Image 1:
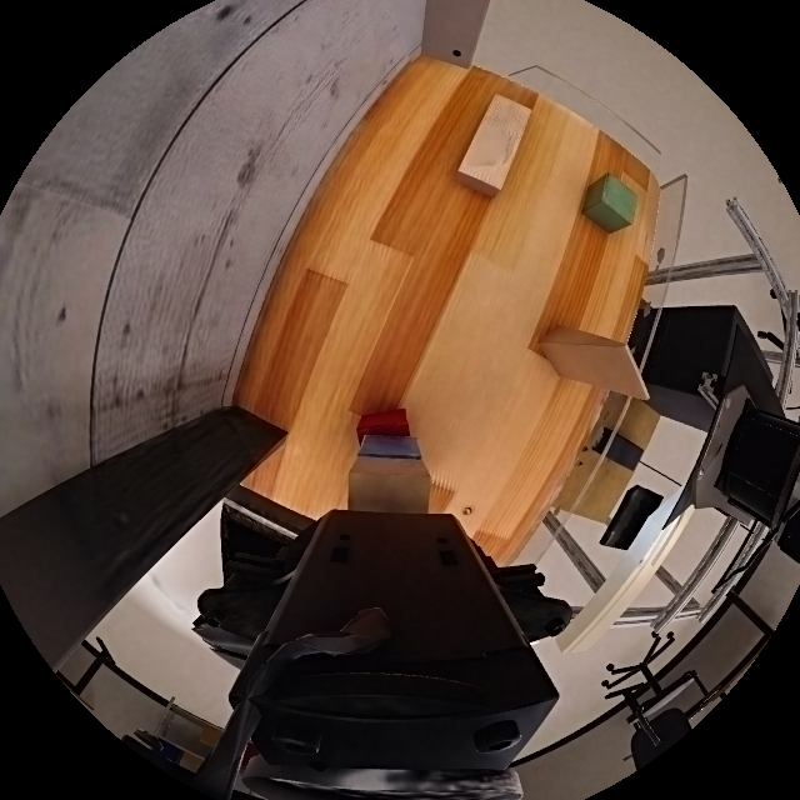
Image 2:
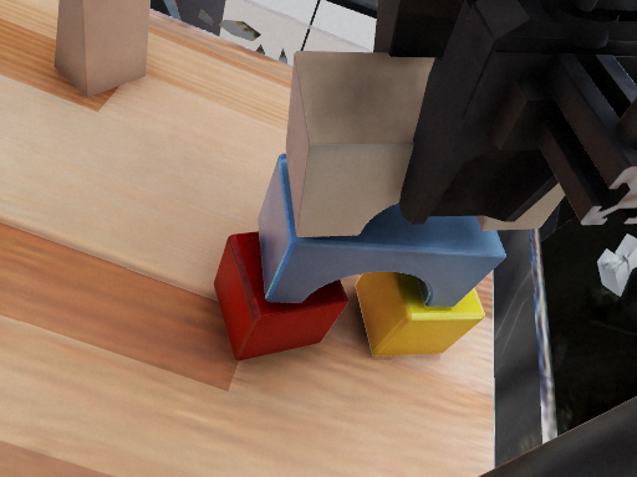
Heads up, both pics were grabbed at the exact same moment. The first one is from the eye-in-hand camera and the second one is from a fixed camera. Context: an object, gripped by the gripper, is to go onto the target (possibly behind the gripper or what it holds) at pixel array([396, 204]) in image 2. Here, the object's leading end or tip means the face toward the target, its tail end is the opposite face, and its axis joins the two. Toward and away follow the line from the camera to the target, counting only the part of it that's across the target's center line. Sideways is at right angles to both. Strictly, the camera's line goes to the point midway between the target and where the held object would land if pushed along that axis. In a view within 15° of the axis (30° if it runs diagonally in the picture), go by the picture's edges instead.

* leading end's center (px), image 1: [386, 521]
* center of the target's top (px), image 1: [387, 512]
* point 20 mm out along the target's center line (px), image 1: [386, 536]
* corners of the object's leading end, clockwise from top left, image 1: [357, 455], [422, 459], [413, 575], [354, 572]
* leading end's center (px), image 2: [409, 188]
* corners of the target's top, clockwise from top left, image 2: [280, 151], [476, 176], [510, 256], [292, 241]
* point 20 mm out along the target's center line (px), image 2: [431, 150]
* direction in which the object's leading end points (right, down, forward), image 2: [-0.11, 0.59, 0.80]
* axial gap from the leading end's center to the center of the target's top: 6.8 mm
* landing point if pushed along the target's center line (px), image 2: [398, 204]
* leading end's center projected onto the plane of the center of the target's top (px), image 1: [387, 513]

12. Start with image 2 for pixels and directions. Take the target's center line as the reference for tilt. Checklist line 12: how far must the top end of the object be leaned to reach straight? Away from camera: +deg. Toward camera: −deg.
6°

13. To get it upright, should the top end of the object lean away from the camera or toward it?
away

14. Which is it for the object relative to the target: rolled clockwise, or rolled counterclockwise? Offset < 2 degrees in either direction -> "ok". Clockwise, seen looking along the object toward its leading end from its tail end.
ok

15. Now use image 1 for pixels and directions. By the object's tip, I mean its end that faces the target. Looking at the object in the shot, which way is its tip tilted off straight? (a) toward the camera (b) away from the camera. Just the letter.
b

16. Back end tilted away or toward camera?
toward
